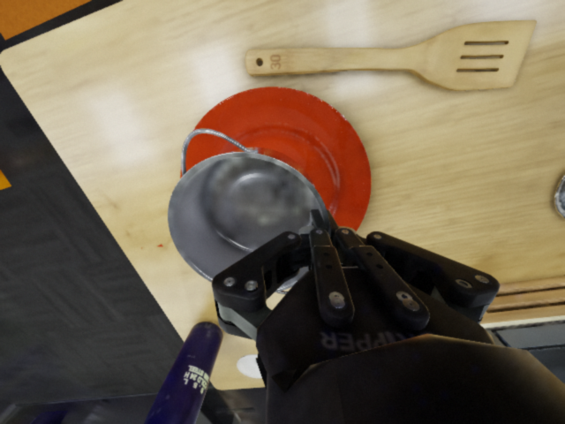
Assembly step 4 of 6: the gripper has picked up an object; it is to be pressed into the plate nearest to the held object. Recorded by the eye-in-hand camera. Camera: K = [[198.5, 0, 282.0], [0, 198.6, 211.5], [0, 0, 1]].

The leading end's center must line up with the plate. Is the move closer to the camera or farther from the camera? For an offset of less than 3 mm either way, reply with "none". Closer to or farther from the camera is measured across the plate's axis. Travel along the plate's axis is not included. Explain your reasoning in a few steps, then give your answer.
Leading end at (259, 205), plate at (273, 196)
Gap along the axis ≈ 73.4 mm
Pushed straight in, it lands at (268, 184)
Its miss has a component of 9.3 px closer to the camera
Scale that way ≈ 0.7 px/mm
Offset = 9.3 / 0.7 = 13.3 mm
Final answer: Farther

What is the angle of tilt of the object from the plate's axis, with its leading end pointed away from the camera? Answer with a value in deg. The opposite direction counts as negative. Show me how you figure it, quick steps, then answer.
If it were straight, the object would be seen about 24° from end-on
It's seen about 25° from end-on
Its tail end leans 25 - 24 = 1° farther from the camera, so its leading end points closer to the camera
Final answer: -1

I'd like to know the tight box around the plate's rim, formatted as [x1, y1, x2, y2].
[183, 90, 368, 268]

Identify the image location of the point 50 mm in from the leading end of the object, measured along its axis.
(249, 231)

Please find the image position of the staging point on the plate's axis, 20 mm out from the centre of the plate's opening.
(272, 202)

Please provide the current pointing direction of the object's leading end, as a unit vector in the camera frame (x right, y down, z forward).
[0.05, -0.42, 0.90]
